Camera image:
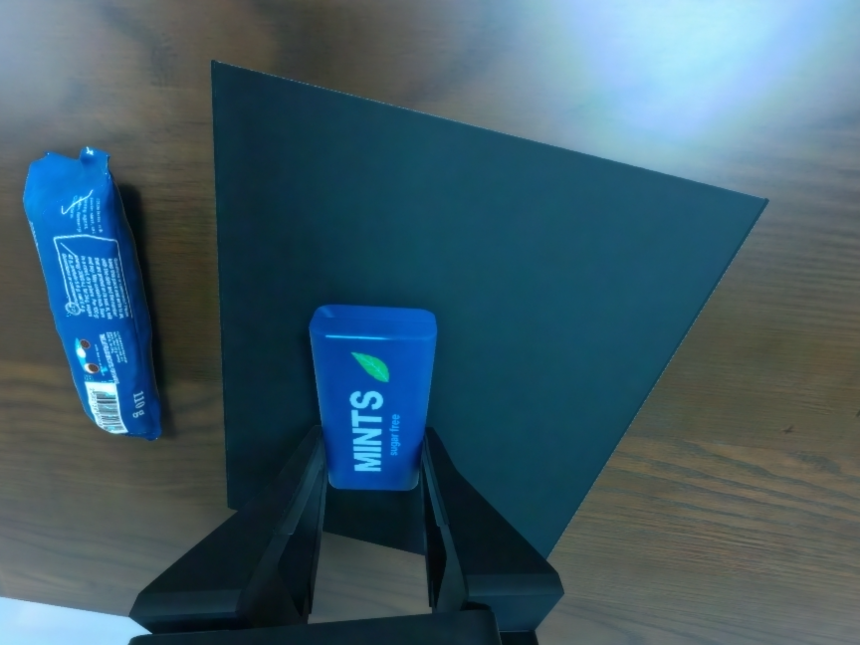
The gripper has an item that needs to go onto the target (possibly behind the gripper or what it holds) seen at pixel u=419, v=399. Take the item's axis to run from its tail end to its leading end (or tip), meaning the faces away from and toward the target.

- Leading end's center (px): x=376, y=391
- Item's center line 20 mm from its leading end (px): x=373, y=425
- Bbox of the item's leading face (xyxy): [325, 302, 428, 453]
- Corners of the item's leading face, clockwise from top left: x=325, y=302, x=428, y=308, x=412, y=453, x=339, y=451
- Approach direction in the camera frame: [0.10, -0.43, 0.90]
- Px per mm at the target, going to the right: 2.2
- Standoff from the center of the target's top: 10.3 mm
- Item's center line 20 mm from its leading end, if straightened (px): x=366, y=416
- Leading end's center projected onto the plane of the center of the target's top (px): x=381, y=380
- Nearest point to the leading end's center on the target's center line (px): x=417, y=410
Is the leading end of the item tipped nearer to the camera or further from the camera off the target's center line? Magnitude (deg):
Nearer, 9.6 deg
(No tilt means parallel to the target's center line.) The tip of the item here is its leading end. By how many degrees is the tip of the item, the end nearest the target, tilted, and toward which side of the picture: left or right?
9.4° to the left
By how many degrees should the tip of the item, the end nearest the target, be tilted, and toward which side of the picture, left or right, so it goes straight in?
9.4° to the right
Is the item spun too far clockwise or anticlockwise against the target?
anticlockwise
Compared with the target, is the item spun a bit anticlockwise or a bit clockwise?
anticlockwise
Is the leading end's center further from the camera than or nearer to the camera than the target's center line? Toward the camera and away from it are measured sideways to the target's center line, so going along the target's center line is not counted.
Nearer
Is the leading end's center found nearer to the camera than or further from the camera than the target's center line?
Nearer
